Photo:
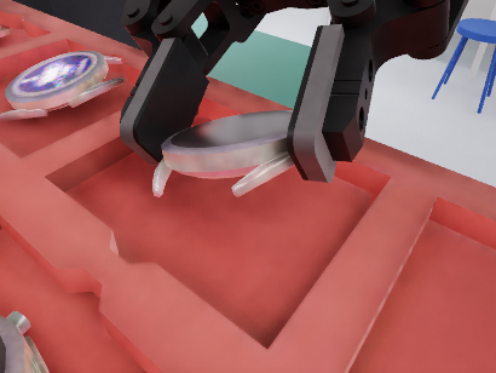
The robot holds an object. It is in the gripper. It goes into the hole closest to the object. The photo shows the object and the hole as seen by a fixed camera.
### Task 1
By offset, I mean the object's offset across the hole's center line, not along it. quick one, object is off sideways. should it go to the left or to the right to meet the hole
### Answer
to the left
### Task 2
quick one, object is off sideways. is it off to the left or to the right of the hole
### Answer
to the right
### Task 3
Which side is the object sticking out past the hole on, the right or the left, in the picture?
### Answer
right
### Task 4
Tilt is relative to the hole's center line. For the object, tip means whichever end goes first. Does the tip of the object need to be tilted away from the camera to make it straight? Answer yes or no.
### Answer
yes
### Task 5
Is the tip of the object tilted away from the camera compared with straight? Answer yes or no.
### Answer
no
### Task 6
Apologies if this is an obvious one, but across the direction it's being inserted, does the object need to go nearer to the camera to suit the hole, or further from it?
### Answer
further
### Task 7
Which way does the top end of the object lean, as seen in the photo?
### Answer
Left
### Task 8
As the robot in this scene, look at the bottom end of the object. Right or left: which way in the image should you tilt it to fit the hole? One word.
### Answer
left
